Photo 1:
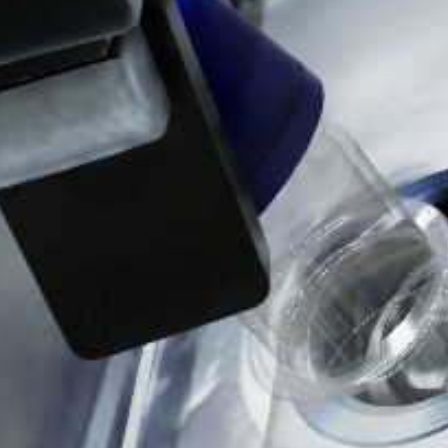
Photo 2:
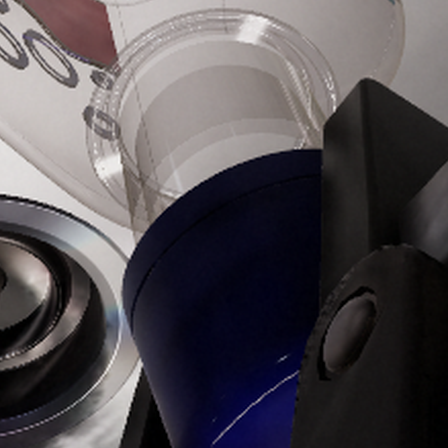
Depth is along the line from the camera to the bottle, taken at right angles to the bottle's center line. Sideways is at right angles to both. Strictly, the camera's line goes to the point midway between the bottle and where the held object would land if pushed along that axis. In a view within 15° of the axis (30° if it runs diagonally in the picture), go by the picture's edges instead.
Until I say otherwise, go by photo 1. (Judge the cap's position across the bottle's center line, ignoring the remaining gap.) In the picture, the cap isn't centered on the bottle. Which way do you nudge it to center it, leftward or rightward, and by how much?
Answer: Rightward, 1.2 mm

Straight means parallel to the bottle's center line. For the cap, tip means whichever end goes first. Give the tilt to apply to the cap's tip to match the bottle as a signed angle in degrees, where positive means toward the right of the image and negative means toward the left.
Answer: -11°

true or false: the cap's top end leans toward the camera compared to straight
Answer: false

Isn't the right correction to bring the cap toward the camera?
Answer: Yes

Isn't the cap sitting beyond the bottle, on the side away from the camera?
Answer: Yes

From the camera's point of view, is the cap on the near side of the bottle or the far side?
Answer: The far side.
